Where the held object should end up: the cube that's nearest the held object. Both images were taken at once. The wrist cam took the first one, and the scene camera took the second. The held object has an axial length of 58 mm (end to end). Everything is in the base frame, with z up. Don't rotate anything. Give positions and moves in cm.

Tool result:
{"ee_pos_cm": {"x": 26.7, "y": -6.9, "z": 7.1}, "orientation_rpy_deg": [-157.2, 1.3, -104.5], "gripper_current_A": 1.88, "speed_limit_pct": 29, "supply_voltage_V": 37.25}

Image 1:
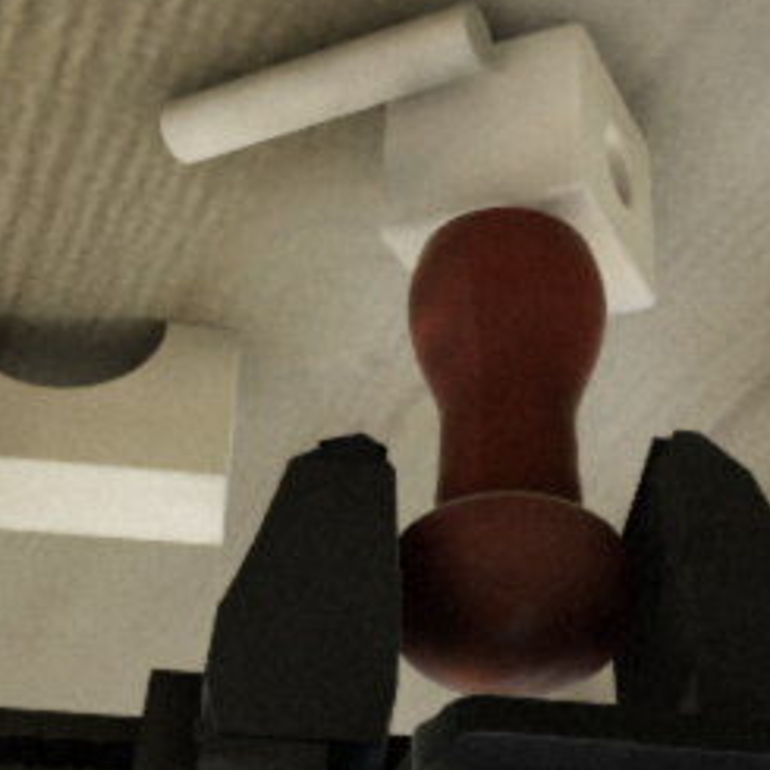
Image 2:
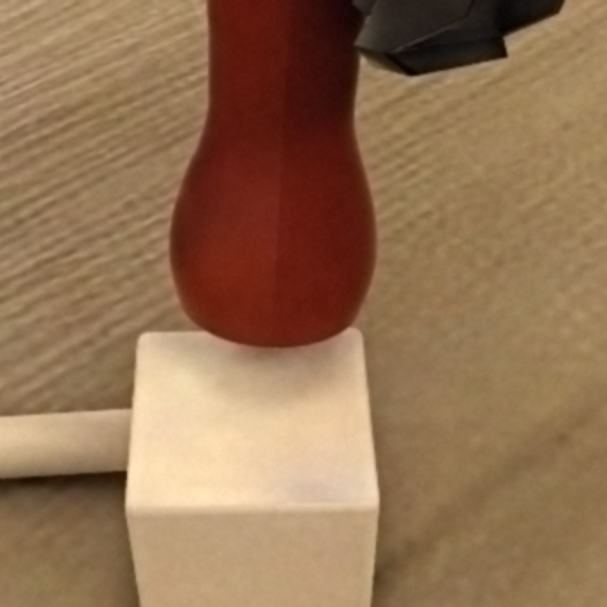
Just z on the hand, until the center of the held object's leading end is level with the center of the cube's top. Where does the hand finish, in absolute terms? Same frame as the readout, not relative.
{"x": 26.7, "y": -6.9, "z": 6.4}
